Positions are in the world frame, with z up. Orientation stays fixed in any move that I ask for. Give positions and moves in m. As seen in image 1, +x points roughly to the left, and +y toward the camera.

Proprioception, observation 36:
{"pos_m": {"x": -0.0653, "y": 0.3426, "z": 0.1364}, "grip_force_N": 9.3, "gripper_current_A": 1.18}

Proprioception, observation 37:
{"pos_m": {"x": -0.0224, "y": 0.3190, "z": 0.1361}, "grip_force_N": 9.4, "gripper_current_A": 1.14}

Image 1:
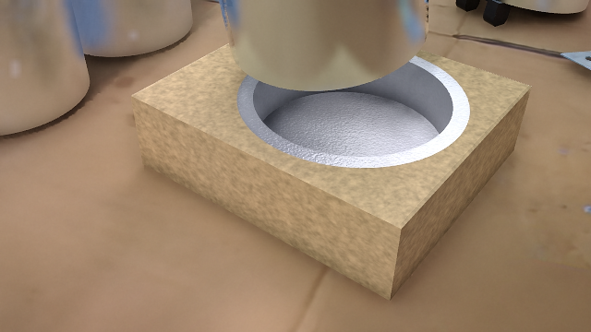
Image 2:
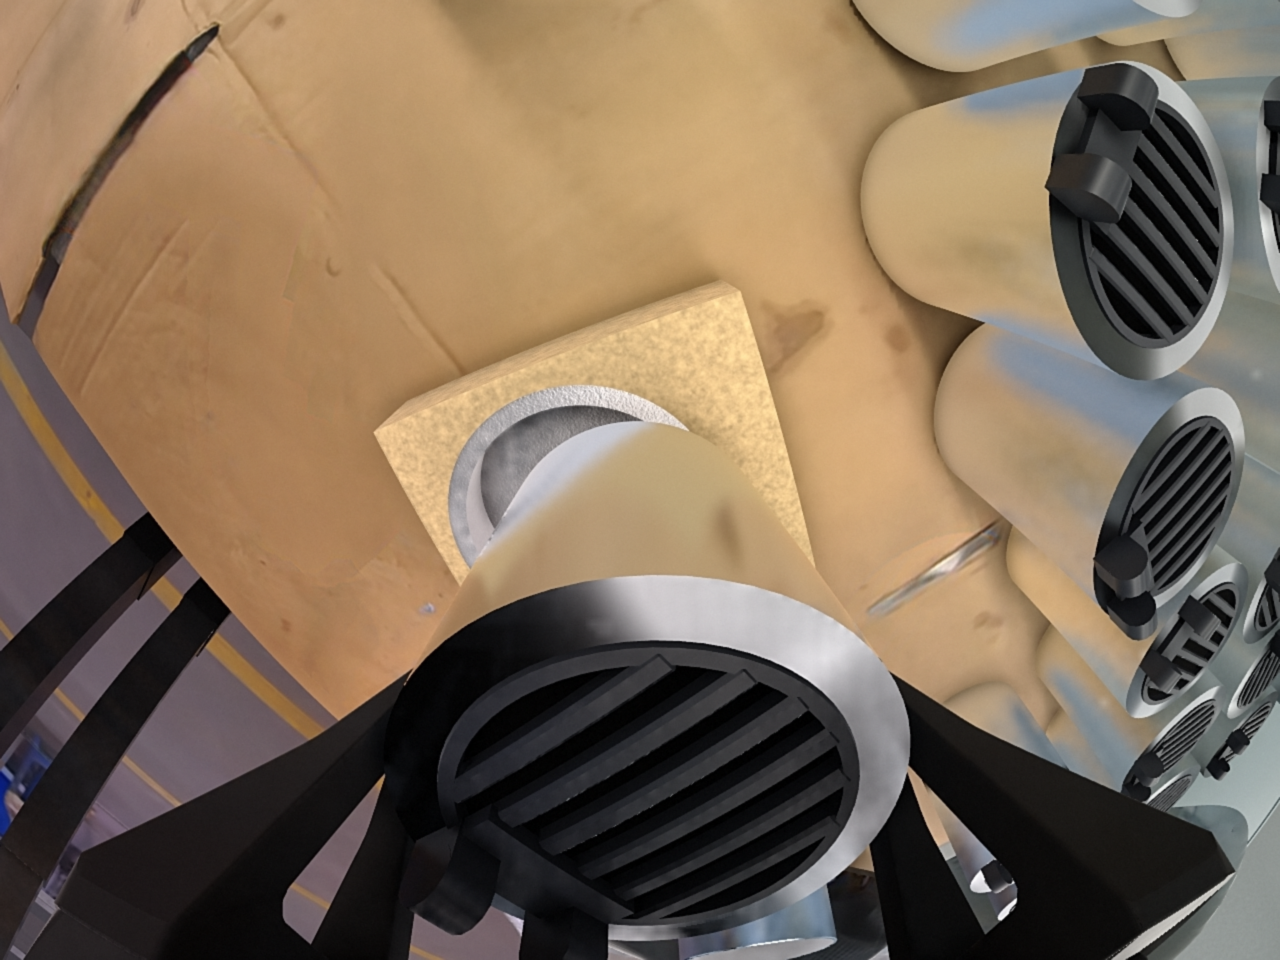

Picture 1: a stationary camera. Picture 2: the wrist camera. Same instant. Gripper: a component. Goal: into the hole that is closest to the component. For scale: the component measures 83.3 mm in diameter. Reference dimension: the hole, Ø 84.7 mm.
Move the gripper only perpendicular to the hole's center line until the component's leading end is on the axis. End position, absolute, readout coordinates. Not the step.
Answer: {"x": -0.0344, "y": 0.3329, "z": 0.1361}
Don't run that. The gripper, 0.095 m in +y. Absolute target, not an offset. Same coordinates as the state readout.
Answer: {"x": -0.0224, "y": 0.4140, "z": 0.1361}
